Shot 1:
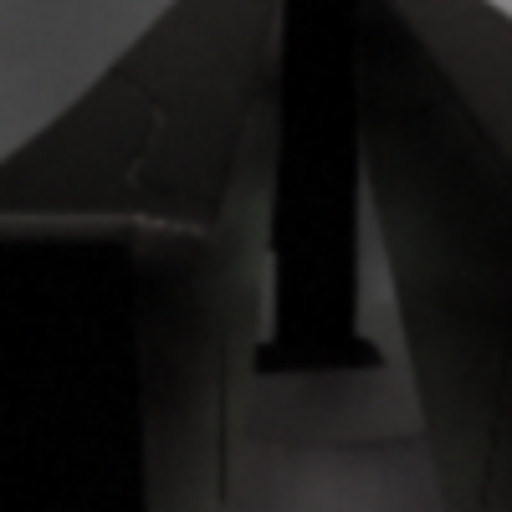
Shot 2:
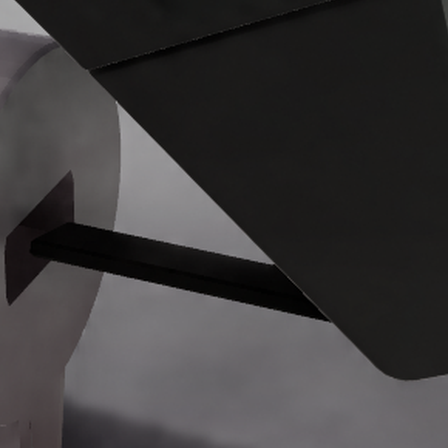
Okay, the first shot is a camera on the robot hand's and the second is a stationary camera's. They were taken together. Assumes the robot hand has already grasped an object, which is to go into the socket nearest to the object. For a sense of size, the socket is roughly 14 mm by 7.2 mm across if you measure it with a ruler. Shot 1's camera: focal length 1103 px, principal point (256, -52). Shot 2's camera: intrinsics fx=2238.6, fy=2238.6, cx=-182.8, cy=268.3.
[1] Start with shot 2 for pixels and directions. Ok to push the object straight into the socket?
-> Not yet. Twist the object 18° anticlockwise, as seen from its back end. Then slide it straight in.

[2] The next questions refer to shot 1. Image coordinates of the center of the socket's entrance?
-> (313, 354)

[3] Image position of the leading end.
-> (314, 347)

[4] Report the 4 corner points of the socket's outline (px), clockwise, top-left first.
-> (240, 343), (368, 336), (389, 365), (254, 374)

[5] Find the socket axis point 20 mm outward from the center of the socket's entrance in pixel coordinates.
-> (320, 163)

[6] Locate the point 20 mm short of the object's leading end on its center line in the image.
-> (316, 156)

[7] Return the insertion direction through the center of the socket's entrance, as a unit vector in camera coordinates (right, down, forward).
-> [-0.03, 1.00, 0.07]

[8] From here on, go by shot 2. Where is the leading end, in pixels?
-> (48, 238)

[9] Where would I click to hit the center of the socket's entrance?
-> (40, 237)

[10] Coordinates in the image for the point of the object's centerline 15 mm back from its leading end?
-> (206, 272)

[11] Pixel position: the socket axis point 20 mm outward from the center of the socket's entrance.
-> (251, 285)

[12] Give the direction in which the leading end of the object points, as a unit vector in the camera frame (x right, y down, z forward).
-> [-0.87, -0.21, 0.45]

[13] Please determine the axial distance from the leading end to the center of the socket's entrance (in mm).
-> 0.8

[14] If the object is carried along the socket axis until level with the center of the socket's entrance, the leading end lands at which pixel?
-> (40, 236)

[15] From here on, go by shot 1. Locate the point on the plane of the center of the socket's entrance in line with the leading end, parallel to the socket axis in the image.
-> (314, 355)
